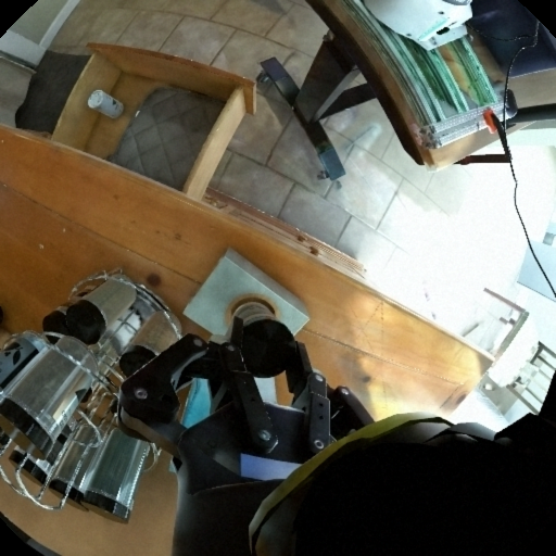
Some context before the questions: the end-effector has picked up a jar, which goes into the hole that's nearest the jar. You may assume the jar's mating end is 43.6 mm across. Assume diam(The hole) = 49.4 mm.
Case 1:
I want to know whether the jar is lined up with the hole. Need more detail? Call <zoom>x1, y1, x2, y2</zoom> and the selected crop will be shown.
<zoom>180, 260, 330, 410</zoom>
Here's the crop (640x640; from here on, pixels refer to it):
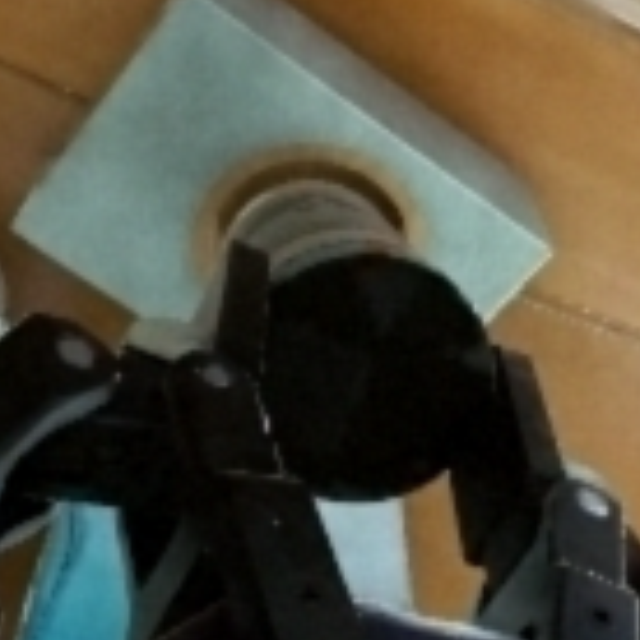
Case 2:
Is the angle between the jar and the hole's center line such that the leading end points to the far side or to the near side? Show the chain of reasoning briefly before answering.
Leading end at [307, 266]
50 mm back along its center line: [334, 321]
If it were straight, that would be at [305, 386]
The difference has a component of 58.9 px to the near side
At about 4.1 px/mm, that's 58.9 / 4.1 = 14.4 mm
Its back end leans asin(14.4 / 50) = 17° that way, so its leading end points to the far side
Final answer: Far side
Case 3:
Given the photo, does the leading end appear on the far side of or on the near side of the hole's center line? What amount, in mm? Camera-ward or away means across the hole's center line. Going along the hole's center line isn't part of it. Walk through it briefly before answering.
Leading end at [307, 266], hole at [309, 250]
Gap along the axis ≈ 7.1 mm
Pushed straight in, it lands at [308, 252]
Its miss has a component of 1.8 px to the far side
Scale that way ≈ 3.51 px/mm
Offset = 1.8 / 3.51 = 0.5 mm
Final answer: 0.5 mm to the far side
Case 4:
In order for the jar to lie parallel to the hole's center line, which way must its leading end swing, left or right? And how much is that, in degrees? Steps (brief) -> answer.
Leading end at [307, 266]
50 mm back along its center line: [334, 321]
If it were straight, that would be at [305, 386]
The difference has a component of 27.4 px right
At about 5.03 px/mm, that's 27.4 / 5.03 = 5.4 mm
Its back end leans asin(5.4 / 50) = 6° that way, so its leading end points left
Final answer: 6° right
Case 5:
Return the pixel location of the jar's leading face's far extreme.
[308, 349]
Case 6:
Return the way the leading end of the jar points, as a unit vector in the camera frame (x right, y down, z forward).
[-0.20, -0.05, 0.98]
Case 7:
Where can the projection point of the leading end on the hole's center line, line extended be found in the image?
[308, 264]
